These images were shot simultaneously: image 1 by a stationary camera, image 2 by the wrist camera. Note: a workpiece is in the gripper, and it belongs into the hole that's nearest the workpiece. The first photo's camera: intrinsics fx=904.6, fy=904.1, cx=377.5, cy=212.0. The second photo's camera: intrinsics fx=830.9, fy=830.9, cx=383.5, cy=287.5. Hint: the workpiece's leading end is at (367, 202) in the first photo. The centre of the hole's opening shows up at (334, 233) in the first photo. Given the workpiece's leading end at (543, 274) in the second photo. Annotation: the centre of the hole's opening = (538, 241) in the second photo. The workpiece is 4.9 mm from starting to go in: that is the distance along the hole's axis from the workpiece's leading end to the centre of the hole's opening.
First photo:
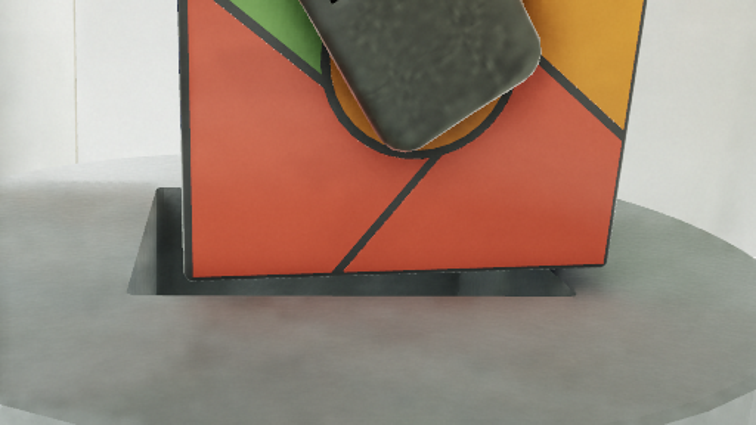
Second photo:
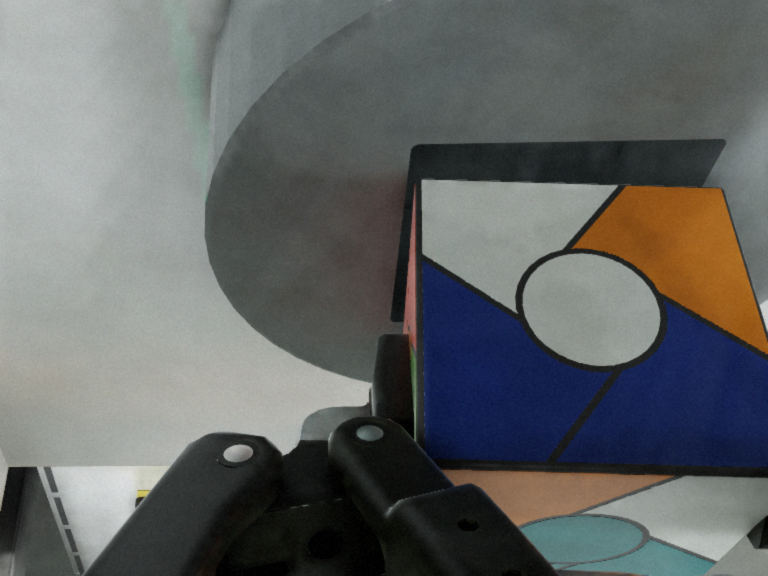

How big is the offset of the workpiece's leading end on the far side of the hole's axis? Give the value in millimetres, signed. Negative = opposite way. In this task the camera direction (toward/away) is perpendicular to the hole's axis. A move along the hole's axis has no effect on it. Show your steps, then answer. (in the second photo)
The second photo: leading end at (543, 274), hole at (538, 241)
The first photo: leading end at (367, 202), hole at (334, 233)
Let g be the gap along the axis, d the offset away from the second photo's camera, and s the offset to the right in the second photo
s ≈ -0.7 mm
In the second photo it looks 7.0 mm out along the axis: 0.81 g + 0.58 d = 7.0
In the first photo it looks 4.9 mm across the axis (right is positive): 0.89 d - 0.47 s = 4.9
Solving: g = 5.0 mm, d = 5.1 mm
So: 5.1
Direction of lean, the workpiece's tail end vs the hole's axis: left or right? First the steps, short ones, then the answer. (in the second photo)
Leading end at (543, 274)
50 mm back along its center line: (570, 500)
If it were straight, that would be at (596, 502)
The difference has a component of 25.0 px left
At about 5.74 px/mm, that's 25.0 / 5.74 = 4.4 mm
Its tail end leans asin(4.4 / 50) = 5° that way, so its leading end points right
So: left
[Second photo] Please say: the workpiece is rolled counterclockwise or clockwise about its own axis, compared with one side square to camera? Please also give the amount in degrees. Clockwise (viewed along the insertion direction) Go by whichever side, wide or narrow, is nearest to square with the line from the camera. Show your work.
Across its leading end, its midline runs from (407, 270) to (678, 278)
Square to the camera, that would run from (410, 290) to (684, 257)
So it's rolled about 14° clockwise
So: clockwise, 14°
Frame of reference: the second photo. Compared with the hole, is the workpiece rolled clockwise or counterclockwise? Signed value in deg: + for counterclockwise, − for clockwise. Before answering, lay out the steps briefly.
Across its leading end, its midline runs from (407, 270) to (678, 278)
Matched to the hole, that would run from (407, 267) to (676, 281)
So it's rolled about 2° counterclockwise
So: 2
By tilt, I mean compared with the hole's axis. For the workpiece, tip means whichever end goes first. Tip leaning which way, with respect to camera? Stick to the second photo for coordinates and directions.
Away from the camera.
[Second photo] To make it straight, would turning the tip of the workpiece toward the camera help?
Yes
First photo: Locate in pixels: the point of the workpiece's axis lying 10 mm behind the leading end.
(370, 142)
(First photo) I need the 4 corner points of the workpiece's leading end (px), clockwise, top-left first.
(184, 151), (484, 150), (610, 269), (183, 284)
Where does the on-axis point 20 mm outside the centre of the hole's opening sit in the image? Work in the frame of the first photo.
(341, 108)
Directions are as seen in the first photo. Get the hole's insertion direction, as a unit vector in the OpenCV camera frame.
[-0.06, 0.97, 0.25]
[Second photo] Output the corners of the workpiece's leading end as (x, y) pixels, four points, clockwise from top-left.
(415, 175), (726, 184), (641, 350), (401, 343)
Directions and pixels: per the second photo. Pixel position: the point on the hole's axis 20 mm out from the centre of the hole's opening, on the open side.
(557, 322)
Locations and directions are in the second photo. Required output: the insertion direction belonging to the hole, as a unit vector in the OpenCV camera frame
[-0.08, -0.82, 0.56]
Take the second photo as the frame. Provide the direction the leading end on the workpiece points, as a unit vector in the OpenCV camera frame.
[0.02, -0.80, 0.59]
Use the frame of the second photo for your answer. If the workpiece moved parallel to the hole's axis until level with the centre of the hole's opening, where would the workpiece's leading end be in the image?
(538, 256)
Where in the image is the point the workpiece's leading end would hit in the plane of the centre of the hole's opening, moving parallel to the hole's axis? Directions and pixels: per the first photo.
(365, 231)
